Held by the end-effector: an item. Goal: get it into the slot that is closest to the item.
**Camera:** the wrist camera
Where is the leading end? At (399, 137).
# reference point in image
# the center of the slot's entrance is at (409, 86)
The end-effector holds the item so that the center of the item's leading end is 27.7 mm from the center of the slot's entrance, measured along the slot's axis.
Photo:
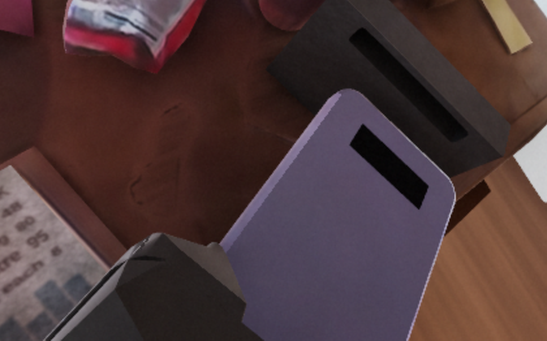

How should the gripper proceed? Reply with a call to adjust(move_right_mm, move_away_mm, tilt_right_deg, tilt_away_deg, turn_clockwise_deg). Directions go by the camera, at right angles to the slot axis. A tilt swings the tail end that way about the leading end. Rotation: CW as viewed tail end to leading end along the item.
adjust(-8.0, -8.9, 0, -5, -1)
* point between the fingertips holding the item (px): (294, 333)
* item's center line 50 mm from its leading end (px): (355, 221)
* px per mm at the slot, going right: 1.9
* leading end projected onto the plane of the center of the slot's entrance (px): (416, 104)
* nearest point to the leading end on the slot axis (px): (390, 118)
